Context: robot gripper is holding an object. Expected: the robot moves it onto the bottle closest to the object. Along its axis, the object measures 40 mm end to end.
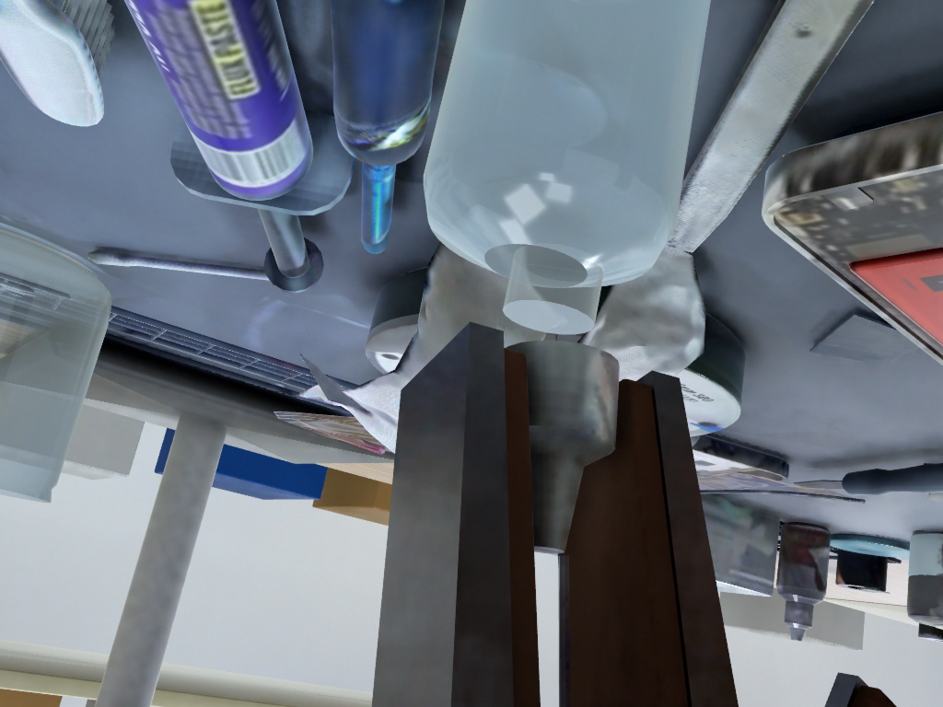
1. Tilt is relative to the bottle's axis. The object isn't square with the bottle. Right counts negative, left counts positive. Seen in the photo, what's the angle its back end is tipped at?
-5°
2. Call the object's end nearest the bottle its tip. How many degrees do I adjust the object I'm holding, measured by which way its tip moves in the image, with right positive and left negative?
5°
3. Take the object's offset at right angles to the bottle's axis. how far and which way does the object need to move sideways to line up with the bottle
1.8 mm left
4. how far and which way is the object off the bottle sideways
1.8 mm right
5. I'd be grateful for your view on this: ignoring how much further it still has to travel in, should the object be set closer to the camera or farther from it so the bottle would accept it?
closer
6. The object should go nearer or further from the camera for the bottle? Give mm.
Nearer, 3.8 mm.
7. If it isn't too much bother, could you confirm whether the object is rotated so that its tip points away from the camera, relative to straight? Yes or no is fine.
Yes
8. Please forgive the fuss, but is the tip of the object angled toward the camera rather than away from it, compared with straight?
No
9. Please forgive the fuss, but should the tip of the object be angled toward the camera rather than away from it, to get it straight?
Yes
